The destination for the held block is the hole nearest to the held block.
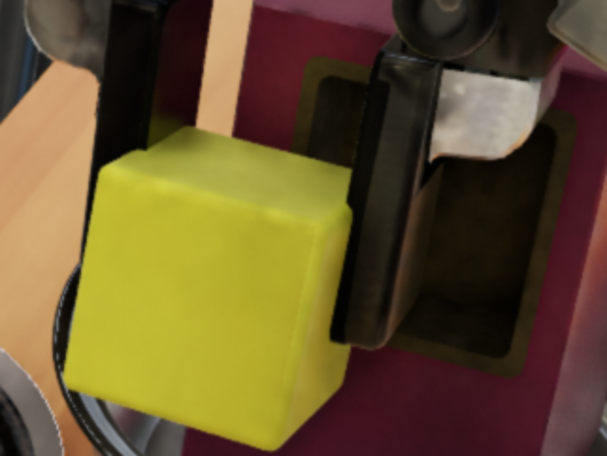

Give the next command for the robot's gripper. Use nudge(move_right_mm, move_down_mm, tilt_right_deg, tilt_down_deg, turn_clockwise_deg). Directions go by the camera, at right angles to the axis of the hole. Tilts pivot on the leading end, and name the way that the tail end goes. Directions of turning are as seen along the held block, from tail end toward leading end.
nudge(17.7, -4.9, -1, 3, -2)

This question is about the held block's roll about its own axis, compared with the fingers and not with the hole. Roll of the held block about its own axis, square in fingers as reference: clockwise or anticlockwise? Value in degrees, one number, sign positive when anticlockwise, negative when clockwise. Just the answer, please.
-1

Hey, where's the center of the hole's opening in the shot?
[414, 218]

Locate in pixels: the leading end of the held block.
[261, 256]

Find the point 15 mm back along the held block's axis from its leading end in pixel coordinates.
[224, 283]

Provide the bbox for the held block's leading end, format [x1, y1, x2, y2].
[140, 120, 392, 390]

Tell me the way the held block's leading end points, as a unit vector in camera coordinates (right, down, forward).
[0.40, -0.31, 0.86]

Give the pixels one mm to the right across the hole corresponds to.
7.5

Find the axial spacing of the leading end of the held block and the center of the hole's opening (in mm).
9.1 mm

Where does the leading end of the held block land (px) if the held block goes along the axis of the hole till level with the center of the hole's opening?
[284, 237]

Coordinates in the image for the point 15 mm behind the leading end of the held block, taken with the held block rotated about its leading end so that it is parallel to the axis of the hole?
[222, 288]

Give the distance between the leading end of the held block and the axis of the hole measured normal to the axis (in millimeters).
18.3 mm
